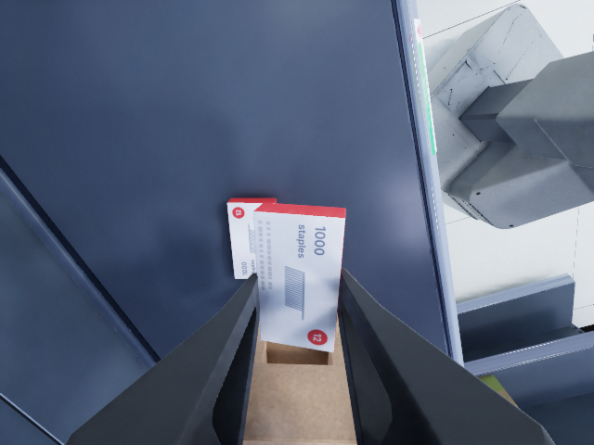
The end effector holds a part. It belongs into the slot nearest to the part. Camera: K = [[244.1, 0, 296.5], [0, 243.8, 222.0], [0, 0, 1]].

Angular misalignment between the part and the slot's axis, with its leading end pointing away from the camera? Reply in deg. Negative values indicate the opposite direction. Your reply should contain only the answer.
-1
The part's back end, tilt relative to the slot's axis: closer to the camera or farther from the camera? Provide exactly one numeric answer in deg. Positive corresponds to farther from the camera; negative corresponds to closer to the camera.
+1
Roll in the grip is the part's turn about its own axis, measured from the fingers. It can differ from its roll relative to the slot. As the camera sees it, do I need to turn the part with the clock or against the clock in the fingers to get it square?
against
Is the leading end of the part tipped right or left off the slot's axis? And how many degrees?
0°
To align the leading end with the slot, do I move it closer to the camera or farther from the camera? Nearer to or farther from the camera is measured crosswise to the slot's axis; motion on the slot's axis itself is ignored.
farther
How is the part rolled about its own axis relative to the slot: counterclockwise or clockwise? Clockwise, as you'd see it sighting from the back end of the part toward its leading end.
clockwise
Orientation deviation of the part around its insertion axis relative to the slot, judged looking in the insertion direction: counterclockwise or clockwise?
clockwise
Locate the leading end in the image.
(298, 336)
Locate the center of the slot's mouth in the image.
(297, 350)
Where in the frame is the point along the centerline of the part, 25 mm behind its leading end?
(299, 295)
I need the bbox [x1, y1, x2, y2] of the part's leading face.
[260, 321, 335, 353]
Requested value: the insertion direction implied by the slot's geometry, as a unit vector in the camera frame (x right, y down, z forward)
[-0.02, 0.93, 0.36]
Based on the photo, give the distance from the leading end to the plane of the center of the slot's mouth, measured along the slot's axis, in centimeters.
3.02
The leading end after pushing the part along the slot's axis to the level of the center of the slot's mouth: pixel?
(297, 378)
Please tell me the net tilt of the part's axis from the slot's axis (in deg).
1
